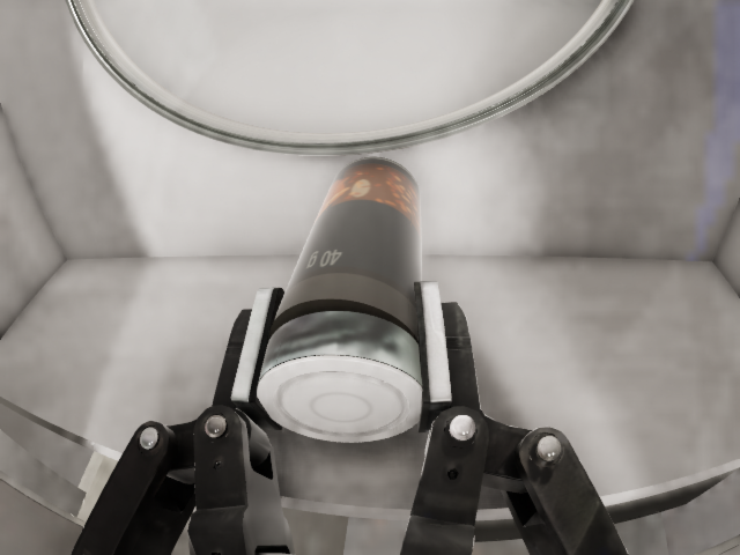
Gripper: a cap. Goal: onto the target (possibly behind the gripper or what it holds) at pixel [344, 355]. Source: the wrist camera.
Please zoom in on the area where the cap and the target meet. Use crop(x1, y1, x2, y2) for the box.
crop(220, 180, 520, 480)
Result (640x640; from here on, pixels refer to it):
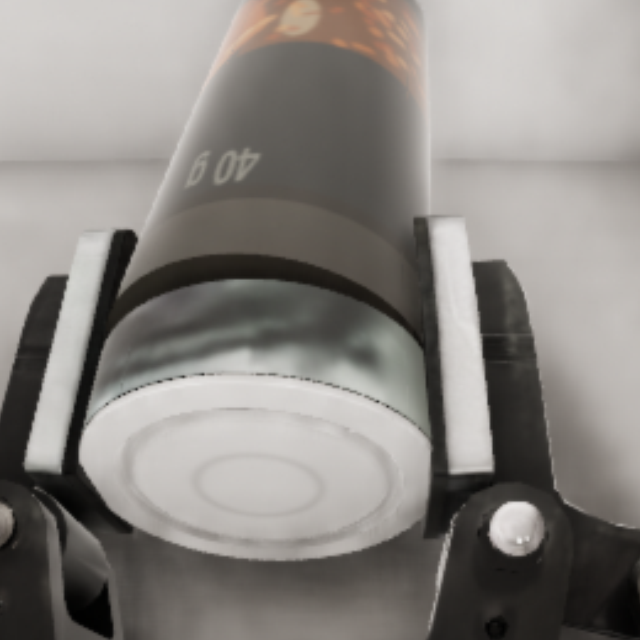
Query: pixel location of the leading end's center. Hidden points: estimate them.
[265, 395]
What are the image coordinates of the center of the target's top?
[265, 374]
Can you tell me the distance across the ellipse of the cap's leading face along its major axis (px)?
334
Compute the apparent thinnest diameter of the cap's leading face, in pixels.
196
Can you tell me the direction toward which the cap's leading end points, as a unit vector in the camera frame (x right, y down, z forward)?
[0.02, -0.65, 0.76]
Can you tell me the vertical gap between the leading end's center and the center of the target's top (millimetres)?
2
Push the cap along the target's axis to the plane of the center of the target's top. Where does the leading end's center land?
[268, 379]
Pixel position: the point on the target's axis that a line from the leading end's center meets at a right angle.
[262, 390]
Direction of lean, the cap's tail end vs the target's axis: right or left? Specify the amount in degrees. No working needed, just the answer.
5 degrees right
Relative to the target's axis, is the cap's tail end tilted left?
no
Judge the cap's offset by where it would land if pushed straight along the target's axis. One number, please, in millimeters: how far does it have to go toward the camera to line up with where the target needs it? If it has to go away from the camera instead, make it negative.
+1 mm
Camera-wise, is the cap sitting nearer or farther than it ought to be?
farther
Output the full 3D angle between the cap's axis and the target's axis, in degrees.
5
